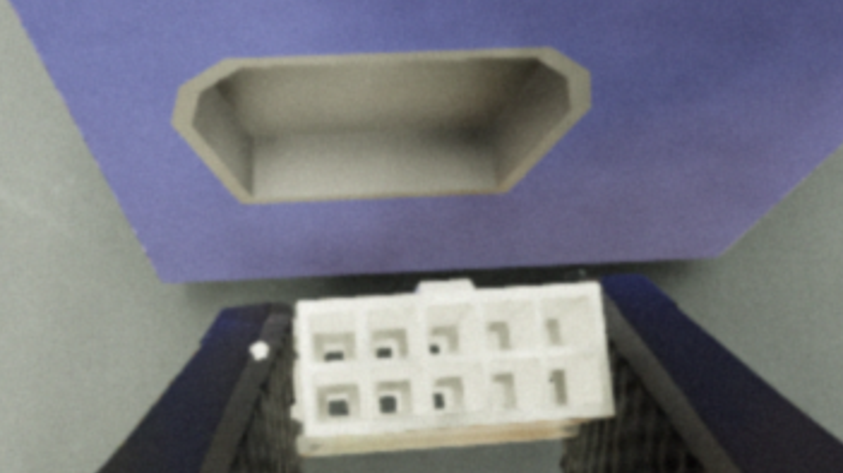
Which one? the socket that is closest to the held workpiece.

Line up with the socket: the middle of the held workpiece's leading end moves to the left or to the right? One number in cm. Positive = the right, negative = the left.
-0.32

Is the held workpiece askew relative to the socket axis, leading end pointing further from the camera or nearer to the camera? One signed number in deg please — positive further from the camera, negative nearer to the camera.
-7.4

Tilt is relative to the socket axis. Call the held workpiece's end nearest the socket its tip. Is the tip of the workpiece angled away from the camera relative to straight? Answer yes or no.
no

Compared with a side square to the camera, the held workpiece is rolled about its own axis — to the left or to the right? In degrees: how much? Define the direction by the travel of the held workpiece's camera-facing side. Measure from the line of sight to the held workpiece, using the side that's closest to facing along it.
6.7 degrees right
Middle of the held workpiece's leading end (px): (430, 303)
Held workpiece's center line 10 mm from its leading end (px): (441, 422)
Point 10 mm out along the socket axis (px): (388, 239)
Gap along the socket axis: 1.60 cm
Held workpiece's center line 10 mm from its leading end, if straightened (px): (441, 421)
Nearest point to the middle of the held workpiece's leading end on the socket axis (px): (393, 306)
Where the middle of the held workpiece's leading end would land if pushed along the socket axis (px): (416, 133)
